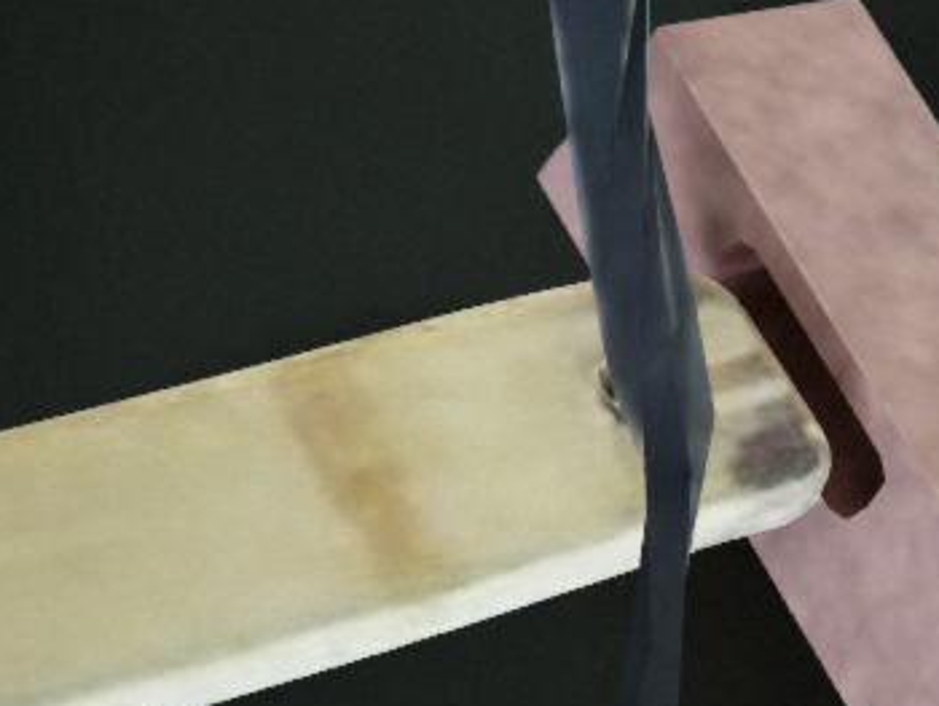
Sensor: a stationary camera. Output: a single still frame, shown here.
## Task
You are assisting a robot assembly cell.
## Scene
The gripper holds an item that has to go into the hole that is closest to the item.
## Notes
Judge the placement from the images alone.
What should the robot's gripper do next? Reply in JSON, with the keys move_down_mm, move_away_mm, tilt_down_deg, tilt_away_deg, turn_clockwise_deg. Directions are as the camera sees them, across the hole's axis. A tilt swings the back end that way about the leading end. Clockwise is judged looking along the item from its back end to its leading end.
{"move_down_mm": 0.1, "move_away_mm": 0.4, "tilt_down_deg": 0, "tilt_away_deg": -2, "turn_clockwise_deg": 3}
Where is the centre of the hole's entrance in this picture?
(792, 379)
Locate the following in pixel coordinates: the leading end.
(773, 383)
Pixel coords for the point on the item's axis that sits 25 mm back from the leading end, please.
(556, 443)
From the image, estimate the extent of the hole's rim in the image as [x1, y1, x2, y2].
[693, 228, 895, 531]
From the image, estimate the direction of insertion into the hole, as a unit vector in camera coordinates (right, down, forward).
[0.70, -0.15, 0.70]
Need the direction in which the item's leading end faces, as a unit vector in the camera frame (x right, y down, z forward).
[0.72, -0.17, 0.68]
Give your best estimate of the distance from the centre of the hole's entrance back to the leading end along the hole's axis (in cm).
0.29
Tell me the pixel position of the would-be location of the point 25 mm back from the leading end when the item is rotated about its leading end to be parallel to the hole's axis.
(562, 440)
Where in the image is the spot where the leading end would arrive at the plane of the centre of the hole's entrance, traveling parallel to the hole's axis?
(795, 377)
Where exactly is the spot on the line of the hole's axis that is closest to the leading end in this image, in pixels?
(769, 385)
